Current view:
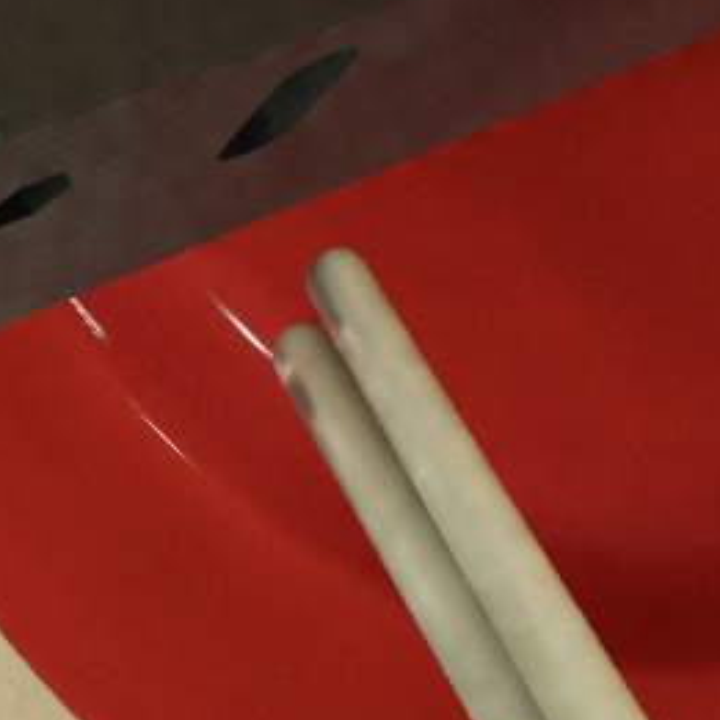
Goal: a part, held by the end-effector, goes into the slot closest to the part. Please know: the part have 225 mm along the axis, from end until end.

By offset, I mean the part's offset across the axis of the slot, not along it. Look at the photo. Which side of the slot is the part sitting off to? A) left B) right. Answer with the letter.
A
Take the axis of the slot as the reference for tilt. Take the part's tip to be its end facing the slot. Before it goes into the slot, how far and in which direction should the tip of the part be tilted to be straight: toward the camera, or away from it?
20° toward the camera
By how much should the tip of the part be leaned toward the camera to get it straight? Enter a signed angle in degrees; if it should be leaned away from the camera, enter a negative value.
20°
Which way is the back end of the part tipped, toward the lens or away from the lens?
Toward the lens
